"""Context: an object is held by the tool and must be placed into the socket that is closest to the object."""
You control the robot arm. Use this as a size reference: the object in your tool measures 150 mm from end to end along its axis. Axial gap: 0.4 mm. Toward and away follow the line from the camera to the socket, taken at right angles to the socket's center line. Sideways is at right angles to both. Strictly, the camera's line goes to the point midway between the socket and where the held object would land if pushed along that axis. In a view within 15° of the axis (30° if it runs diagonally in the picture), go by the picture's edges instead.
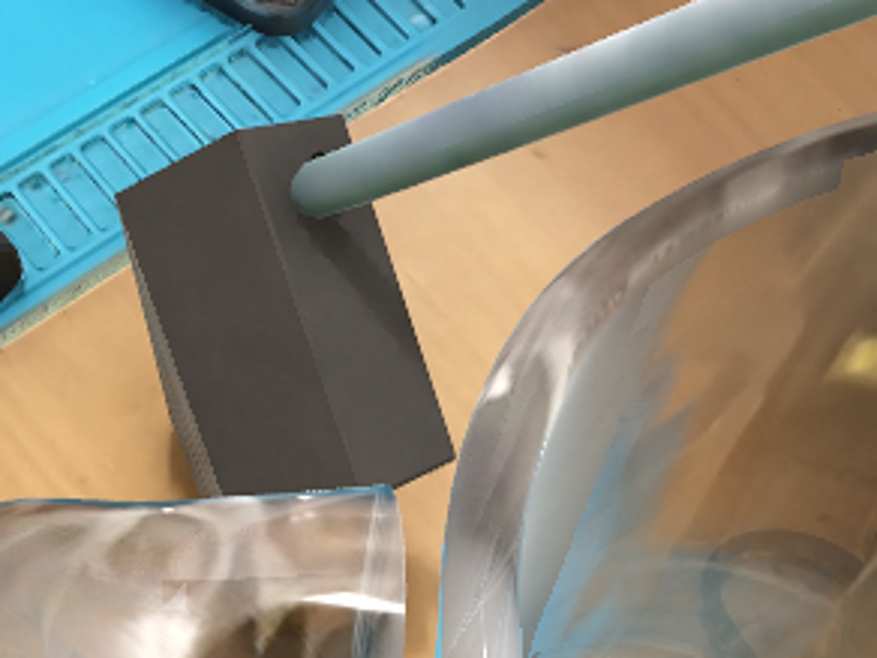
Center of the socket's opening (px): (327, 186)
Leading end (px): (301, 195)
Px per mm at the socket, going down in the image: 8.9
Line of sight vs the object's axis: 38°
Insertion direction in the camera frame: [-0.73, 0.15, 0.67]
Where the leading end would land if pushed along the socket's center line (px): (299, 196)
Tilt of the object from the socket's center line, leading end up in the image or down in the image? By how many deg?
Up, 1°
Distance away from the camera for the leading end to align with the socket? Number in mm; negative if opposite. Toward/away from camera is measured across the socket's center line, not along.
+5.2
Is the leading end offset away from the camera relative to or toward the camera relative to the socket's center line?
Toward
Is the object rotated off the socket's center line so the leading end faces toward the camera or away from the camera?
Away
